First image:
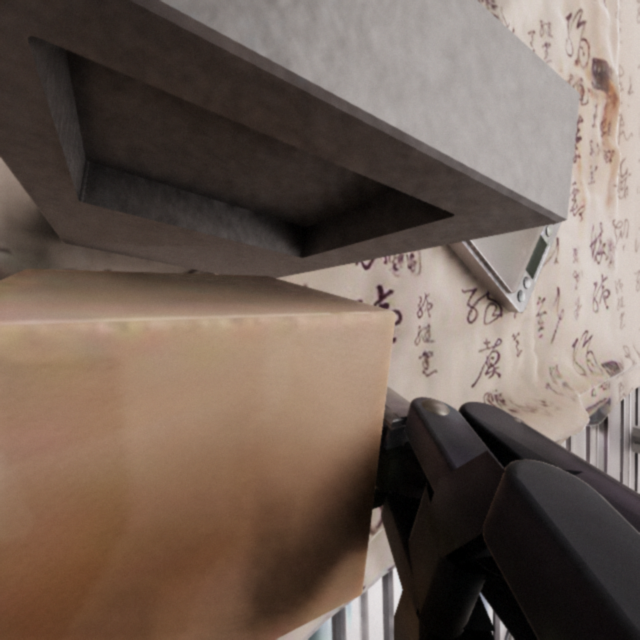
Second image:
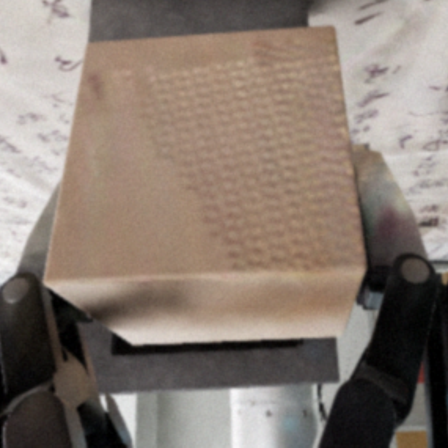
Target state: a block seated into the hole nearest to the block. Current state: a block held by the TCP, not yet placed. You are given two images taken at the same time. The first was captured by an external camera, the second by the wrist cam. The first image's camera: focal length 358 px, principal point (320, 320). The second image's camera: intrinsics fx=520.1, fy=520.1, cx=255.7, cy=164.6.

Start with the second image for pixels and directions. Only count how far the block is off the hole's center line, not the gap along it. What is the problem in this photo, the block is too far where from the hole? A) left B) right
B
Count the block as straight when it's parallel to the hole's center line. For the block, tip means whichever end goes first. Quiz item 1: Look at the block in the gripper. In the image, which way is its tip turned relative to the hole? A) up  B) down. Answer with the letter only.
B
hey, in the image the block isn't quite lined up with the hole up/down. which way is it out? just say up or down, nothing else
up
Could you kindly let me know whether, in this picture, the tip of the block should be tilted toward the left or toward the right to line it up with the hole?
The tip should be tilted toward the left.
